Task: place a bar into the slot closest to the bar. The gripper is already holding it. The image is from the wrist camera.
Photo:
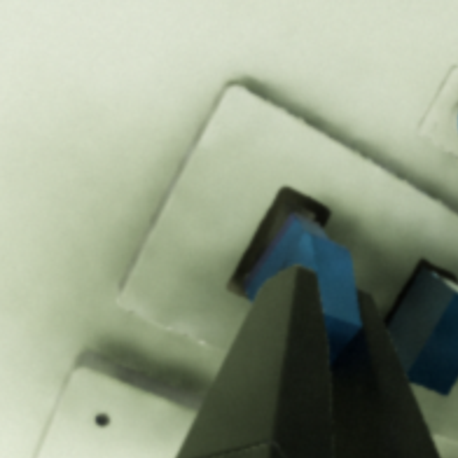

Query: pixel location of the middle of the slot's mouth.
(279, 249)
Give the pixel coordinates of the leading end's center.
(280, 254)
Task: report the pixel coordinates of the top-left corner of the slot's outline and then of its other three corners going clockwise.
(286, 199), (317, 215), (272, 297), (241, 282)
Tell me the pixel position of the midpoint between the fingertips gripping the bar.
(309, 283)
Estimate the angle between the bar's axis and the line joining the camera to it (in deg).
39
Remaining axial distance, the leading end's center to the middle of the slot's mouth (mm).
4 mm
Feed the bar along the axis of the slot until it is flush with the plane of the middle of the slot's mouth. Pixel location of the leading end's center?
(276, 249)
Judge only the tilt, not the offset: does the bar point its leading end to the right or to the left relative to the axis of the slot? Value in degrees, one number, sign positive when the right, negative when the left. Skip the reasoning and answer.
-5
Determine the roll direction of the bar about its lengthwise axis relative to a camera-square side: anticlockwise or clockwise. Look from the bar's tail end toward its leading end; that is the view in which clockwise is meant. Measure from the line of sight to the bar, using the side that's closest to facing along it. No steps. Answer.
Anticlockwise
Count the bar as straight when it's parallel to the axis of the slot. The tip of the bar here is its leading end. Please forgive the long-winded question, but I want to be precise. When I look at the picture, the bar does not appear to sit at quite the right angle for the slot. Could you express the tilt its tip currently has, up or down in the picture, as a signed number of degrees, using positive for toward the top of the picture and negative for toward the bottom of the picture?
+19°
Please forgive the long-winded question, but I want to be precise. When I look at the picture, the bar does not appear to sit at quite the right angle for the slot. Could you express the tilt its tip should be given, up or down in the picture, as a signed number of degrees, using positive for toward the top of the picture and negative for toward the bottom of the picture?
-19°
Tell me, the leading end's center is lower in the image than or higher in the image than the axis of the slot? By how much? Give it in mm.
0 mm
